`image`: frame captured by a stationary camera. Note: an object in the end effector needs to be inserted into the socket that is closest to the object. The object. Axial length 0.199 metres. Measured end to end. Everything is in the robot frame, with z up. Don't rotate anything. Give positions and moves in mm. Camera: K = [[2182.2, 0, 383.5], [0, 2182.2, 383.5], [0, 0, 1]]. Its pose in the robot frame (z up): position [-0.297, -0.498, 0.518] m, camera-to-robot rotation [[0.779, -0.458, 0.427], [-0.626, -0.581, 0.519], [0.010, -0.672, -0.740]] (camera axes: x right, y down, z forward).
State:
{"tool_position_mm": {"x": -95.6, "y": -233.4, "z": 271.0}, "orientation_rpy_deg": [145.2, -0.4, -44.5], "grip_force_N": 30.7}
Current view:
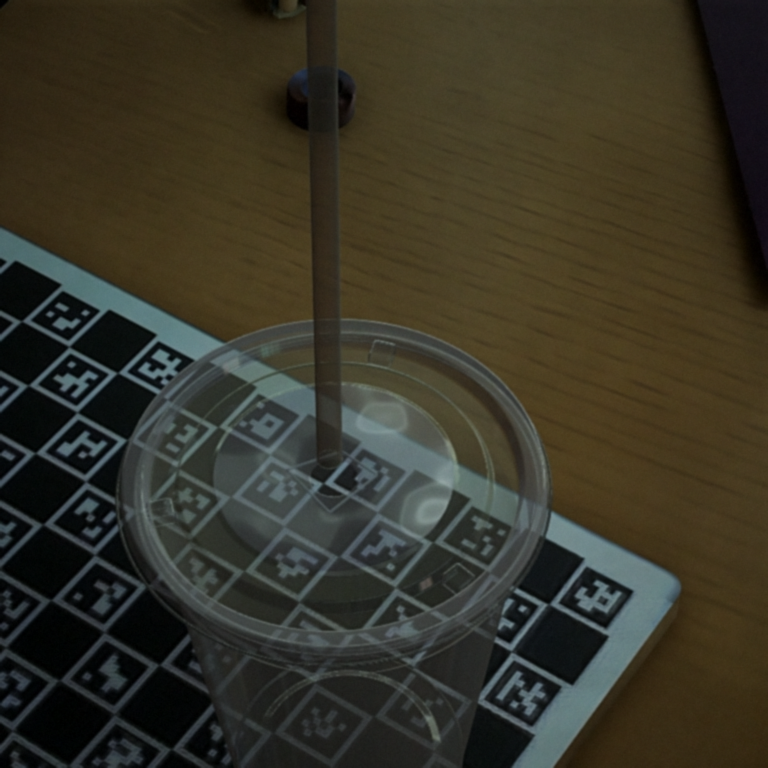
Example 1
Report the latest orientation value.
[145.2, -0.4, -44.5]

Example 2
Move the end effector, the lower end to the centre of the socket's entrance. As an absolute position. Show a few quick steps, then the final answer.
Now at {"x": -95.6, "y": -233.4, "z": 271.0}
Move by {"x": 0.1, "y": 0.5, "z": -7.5}
x: -95.6 + 0.1 = -95.5
y: -233.4 + 0.5 = -232.9
z: 271.0 - 7.5 = 263.5
Final answer: {"x": -95.5, "y": -232.9, "z": 263.5}

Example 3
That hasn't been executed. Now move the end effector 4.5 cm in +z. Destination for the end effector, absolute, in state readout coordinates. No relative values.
{"x": -95.6, "y": -233.4, "z": 316.0}
